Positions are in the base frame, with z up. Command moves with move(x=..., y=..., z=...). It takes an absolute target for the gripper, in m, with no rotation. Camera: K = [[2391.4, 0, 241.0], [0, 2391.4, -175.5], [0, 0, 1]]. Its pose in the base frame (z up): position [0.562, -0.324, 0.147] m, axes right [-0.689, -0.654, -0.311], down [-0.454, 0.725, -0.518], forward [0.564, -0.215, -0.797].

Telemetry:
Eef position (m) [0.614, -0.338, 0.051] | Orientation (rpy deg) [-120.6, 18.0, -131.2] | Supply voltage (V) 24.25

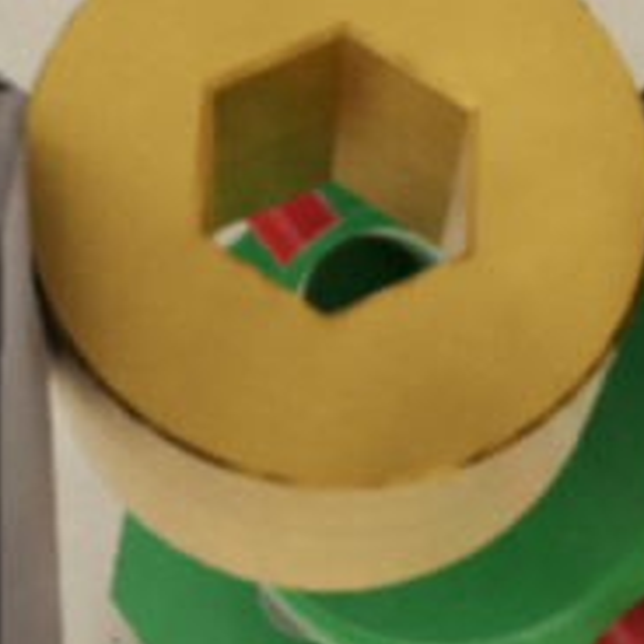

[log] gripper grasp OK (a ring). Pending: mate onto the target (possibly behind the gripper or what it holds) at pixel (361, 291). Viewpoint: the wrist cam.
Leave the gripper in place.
move(x=0.614, y=-0.338, z=0.051)
